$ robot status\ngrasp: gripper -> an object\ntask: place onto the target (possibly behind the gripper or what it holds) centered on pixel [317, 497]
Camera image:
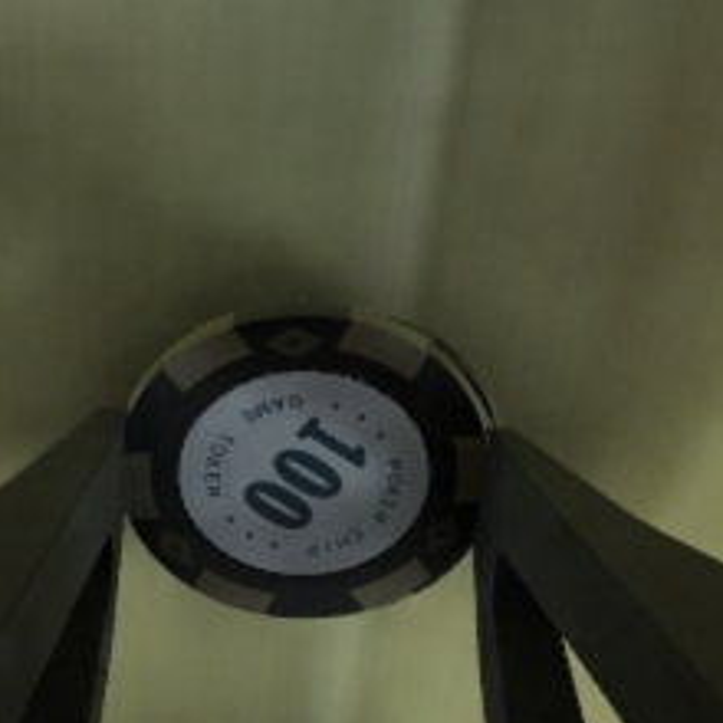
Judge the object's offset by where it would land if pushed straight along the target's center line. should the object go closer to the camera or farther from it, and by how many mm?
farther from the camera, 8 mm
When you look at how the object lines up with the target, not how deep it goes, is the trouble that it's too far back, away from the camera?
No
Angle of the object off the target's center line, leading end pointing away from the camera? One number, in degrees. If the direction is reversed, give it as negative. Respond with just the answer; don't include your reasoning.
5
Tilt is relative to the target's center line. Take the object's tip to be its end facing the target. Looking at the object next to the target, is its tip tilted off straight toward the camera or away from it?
Its tip is tilted off away from the camera.
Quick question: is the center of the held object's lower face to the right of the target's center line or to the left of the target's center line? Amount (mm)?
Left, 1 mm
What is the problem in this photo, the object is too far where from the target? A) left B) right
A
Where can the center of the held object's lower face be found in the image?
(303, 461)
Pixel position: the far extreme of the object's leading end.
(307, 601)
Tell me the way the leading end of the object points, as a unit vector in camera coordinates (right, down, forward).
[-0.01, -0.58, 0.81]
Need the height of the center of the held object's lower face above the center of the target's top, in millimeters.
3 mm
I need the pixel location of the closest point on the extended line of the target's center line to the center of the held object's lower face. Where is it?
(318, 514)
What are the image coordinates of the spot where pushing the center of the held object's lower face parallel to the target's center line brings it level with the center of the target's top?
(303, 443)
